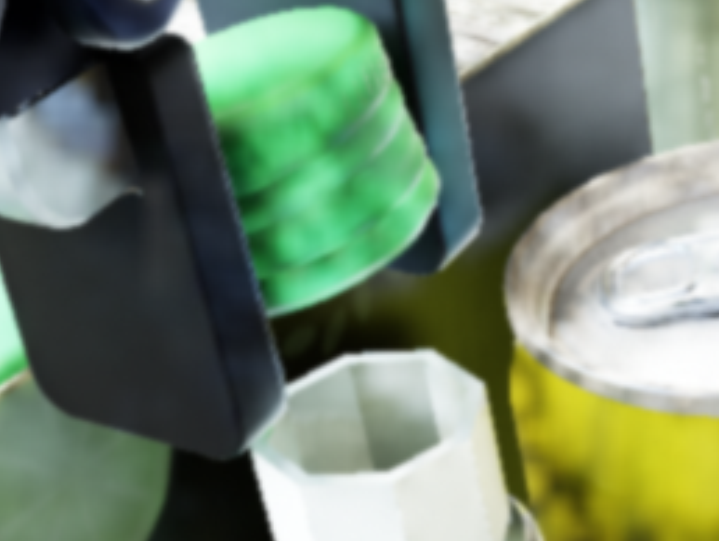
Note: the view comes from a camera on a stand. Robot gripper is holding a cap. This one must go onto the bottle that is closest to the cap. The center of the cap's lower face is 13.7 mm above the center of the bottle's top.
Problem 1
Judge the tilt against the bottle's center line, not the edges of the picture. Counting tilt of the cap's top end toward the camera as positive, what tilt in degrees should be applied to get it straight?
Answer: 8°
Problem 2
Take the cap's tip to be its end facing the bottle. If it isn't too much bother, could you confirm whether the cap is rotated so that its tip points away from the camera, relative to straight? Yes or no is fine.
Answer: No
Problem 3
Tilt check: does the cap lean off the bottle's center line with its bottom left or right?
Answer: right
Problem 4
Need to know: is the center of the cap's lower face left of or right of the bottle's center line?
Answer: left
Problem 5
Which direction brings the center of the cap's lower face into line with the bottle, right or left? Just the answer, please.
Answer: right
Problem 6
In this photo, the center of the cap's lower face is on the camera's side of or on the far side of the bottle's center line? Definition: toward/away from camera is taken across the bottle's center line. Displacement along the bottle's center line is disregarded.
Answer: far side
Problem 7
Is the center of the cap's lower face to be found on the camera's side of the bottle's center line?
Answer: no
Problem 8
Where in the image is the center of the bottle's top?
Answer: (365, 415)
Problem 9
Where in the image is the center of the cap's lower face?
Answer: (302, 252)
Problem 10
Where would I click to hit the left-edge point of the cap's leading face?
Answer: (162, 308)
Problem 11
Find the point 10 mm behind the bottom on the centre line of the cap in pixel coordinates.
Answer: (258, 148)
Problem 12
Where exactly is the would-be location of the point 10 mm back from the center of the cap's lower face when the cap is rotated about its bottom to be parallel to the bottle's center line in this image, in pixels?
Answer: (277, 148)
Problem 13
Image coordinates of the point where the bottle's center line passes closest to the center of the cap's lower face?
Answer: (334, 280)
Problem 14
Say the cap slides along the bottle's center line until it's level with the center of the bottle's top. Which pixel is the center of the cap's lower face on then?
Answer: (334, 384)
